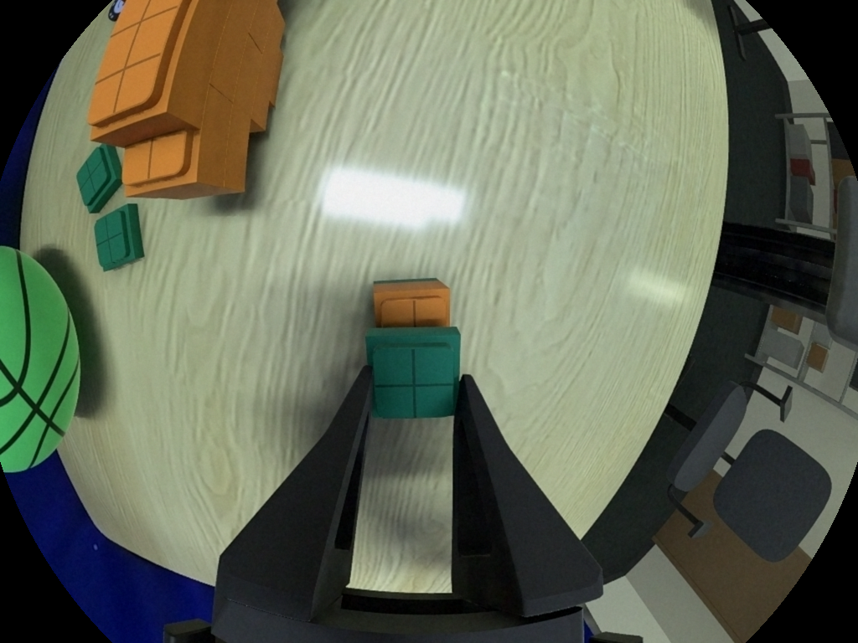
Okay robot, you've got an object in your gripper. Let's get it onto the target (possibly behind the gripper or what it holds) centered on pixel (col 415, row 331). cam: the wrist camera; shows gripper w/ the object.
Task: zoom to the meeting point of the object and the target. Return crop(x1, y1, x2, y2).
crop(300, 250, 490, 440)
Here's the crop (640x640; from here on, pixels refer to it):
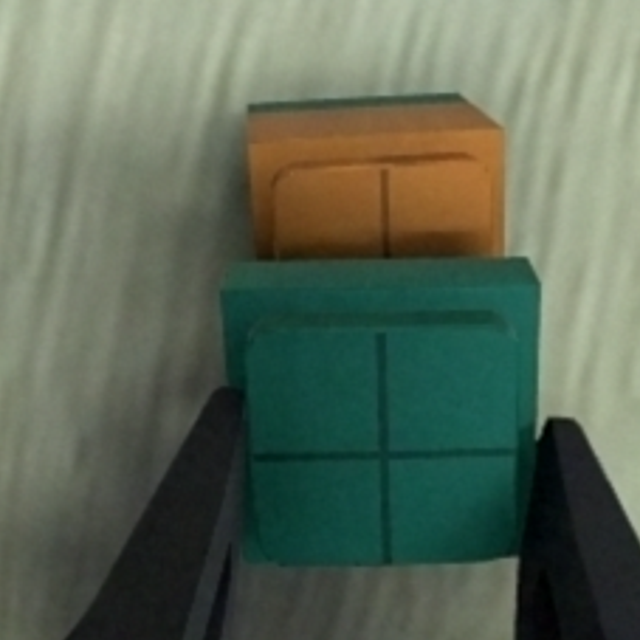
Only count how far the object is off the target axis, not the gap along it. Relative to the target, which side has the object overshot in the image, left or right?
Left
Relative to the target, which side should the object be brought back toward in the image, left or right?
Right
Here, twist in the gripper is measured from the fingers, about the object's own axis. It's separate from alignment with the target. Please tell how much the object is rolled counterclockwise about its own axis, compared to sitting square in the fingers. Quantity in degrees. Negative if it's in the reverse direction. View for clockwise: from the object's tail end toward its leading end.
7
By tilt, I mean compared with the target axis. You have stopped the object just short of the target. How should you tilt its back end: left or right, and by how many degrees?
Right, 6°
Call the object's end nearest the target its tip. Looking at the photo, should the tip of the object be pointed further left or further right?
It should be pointed further left.
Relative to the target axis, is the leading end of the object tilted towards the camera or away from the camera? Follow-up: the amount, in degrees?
Away, 4°
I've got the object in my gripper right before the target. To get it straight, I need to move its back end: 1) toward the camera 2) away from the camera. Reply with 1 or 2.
2
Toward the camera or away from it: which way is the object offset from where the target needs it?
Away
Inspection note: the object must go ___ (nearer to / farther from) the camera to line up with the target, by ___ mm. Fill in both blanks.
Nearer to, 8 mm
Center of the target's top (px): x=387, y=272
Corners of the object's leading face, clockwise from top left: x=231, y=261, x=528, y=256, x=521, y=515, x=251, y=521
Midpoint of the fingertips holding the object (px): x=393, y=431
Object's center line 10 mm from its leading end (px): x=384, y=436
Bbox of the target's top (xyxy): [269, 157, 495, 381]
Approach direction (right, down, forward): [-0.18, -0.29, 0.94]
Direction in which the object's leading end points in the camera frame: [-0.05, -0.26, 0.96]
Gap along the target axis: 15 mm
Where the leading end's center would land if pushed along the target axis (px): x=367, y=344
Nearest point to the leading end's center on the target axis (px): x=405, y=317
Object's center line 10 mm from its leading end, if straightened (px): x=396, y=438
